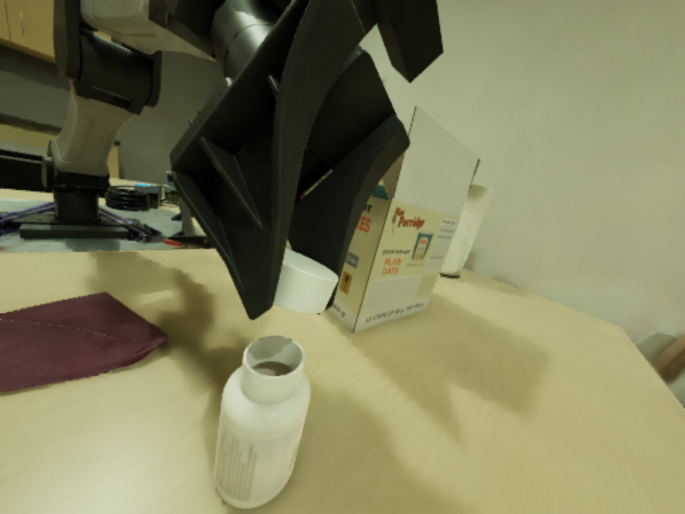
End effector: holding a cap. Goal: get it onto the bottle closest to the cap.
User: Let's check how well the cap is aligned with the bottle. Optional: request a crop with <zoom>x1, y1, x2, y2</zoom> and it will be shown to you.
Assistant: <zoom>200, 240, 390, 430</zoom>
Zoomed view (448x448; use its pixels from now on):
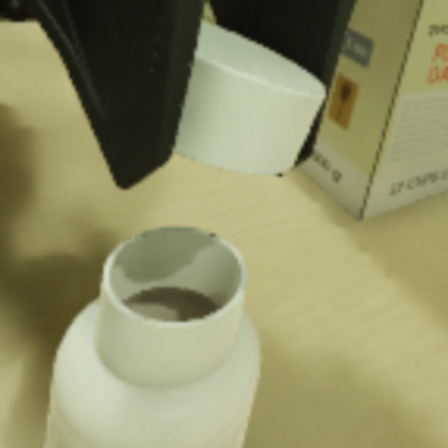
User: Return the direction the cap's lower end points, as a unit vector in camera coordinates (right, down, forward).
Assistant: [-0.42, 0.90, 0.07]
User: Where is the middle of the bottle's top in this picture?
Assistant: (178, 270)
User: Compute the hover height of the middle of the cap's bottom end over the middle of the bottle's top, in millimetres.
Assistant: 39.7 mm
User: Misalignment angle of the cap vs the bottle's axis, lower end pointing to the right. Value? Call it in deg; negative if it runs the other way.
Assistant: -13
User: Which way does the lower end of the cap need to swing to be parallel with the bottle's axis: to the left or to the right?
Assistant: right
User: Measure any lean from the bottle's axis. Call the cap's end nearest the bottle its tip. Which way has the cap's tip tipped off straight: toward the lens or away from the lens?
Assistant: Toward the lens, by 9°.
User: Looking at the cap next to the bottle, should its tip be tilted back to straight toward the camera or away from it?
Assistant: Its tip should be tilted back away from the camera.
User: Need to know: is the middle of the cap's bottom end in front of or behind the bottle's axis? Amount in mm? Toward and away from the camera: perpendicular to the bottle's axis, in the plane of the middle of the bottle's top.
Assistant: in front, 0.3 mm
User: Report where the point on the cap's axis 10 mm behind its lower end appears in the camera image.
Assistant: (220, 83)
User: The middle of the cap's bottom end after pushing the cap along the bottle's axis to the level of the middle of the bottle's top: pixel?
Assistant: (176, 270)
